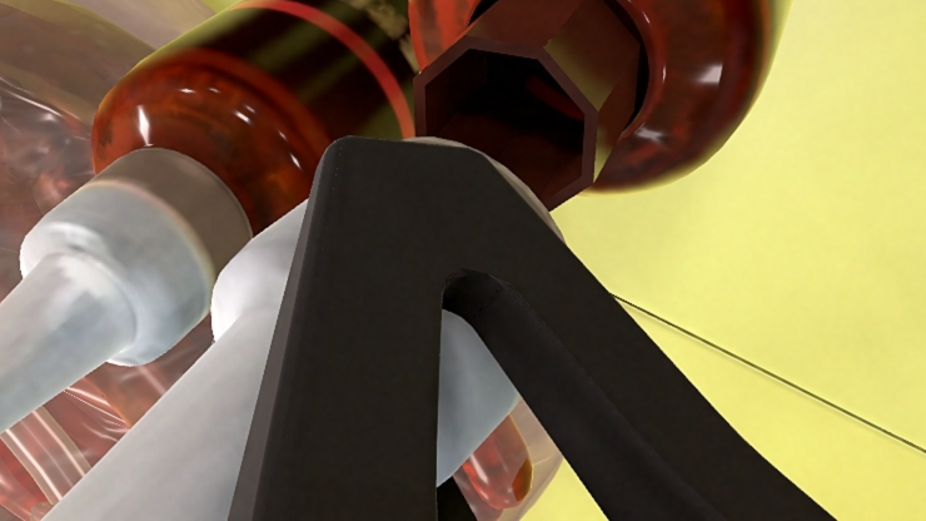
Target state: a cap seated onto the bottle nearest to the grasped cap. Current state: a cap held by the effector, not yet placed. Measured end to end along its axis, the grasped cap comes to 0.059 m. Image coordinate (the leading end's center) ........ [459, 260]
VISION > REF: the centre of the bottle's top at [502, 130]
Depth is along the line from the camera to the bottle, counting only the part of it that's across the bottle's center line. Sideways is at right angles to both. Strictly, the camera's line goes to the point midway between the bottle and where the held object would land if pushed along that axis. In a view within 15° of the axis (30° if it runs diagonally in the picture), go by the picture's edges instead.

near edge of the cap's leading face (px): [522, 176]
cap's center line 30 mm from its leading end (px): [248, 449]
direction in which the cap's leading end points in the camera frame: [0.51, -0.41, 0.76]
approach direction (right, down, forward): [0.34, -0.47, 0.81]
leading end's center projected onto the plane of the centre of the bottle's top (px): [503, 197]
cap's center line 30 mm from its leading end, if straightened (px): [307, 479]
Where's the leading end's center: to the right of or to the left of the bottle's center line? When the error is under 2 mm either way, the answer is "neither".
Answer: right
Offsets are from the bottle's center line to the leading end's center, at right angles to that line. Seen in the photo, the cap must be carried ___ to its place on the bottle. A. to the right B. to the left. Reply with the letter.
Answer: B
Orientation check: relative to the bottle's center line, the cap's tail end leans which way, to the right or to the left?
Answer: left
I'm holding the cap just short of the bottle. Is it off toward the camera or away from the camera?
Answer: It's off away from the camera.
